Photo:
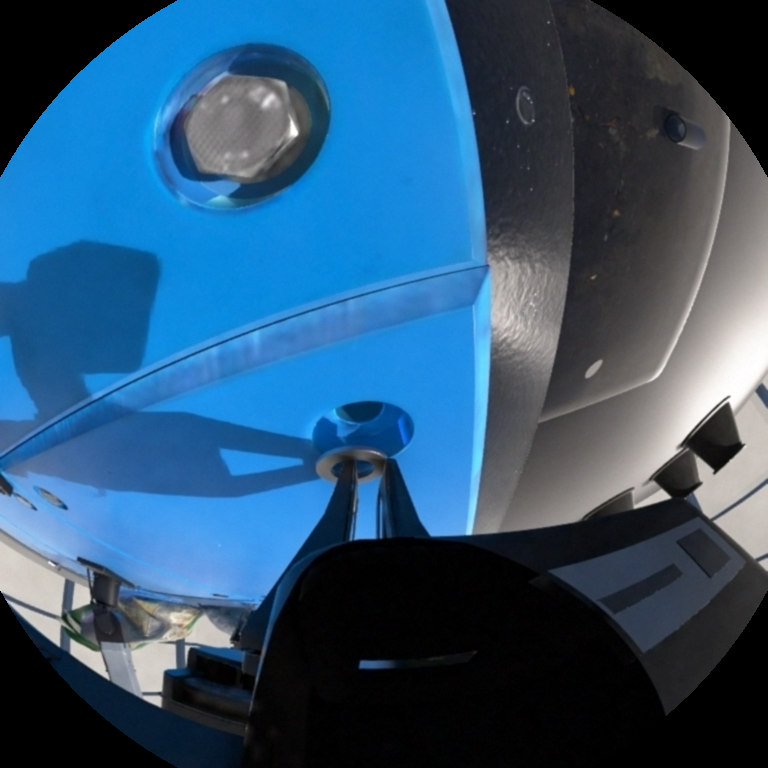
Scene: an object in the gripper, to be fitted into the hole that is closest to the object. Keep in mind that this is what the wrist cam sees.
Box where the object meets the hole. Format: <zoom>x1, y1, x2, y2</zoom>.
<zoom>220, 330, 450, 560</zoom>
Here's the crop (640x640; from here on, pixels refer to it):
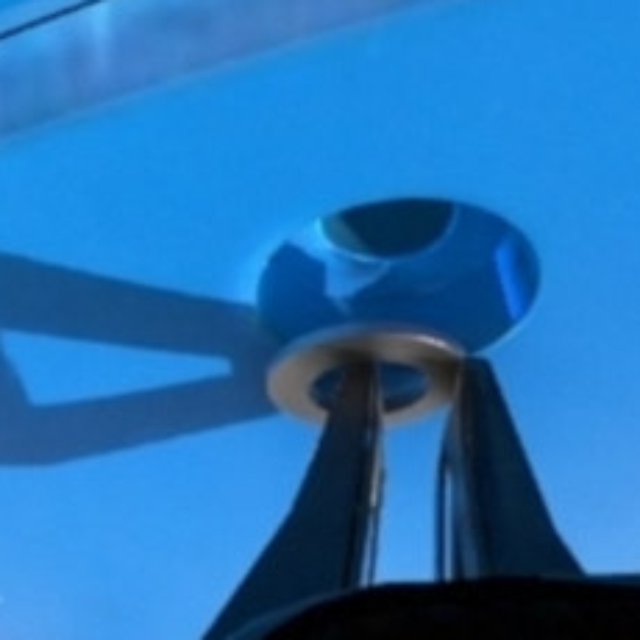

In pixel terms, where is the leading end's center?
(367, 373)

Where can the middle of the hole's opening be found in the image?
(399, 298)

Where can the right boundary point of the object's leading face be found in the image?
(467, 362)

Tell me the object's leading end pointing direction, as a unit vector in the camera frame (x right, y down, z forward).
[-0.14, -0.72, 0.68]

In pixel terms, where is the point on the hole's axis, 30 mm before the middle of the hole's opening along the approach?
(429, 494)

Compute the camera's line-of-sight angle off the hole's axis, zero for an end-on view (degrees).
53

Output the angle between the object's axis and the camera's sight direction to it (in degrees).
62

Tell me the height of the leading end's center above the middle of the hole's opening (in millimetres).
3.7

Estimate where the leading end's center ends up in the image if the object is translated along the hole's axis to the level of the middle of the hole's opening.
(365, 352)

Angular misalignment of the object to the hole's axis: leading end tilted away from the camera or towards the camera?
Towards

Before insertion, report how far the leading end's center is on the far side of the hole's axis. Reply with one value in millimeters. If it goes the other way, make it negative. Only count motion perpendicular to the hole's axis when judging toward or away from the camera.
12.8

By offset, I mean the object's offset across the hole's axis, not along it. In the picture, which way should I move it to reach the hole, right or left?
right

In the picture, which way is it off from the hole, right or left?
left
